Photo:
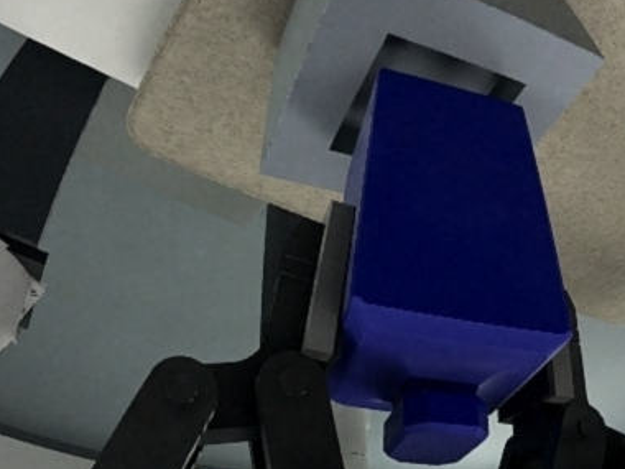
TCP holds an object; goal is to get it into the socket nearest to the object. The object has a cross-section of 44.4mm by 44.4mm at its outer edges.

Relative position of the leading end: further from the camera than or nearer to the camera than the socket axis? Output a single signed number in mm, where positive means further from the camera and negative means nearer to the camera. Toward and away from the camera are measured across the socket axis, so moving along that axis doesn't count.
0.4
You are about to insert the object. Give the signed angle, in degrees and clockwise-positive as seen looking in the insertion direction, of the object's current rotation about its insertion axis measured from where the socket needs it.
-9°
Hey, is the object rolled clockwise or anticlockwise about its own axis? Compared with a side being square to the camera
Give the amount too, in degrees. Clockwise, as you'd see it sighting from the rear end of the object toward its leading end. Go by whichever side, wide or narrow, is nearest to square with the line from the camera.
clockwise, 19°
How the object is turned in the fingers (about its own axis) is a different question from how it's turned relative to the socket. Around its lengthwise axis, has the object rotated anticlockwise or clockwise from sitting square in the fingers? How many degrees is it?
anticlockwise, 6°
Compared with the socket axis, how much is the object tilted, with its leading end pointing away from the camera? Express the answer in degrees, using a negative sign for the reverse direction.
6
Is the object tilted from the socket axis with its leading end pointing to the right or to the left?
right
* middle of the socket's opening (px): (425, 116)
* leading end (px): (430, 142)
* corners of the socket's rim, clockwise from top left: (387, 32), (527, 83), (453, 181), (327, 150)
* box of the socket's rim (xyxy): [327, 32, 527, 181]
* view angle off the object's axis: 39°
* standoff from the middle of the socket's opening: 11.8 mm
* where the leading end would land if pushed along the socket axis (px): (425, 117)
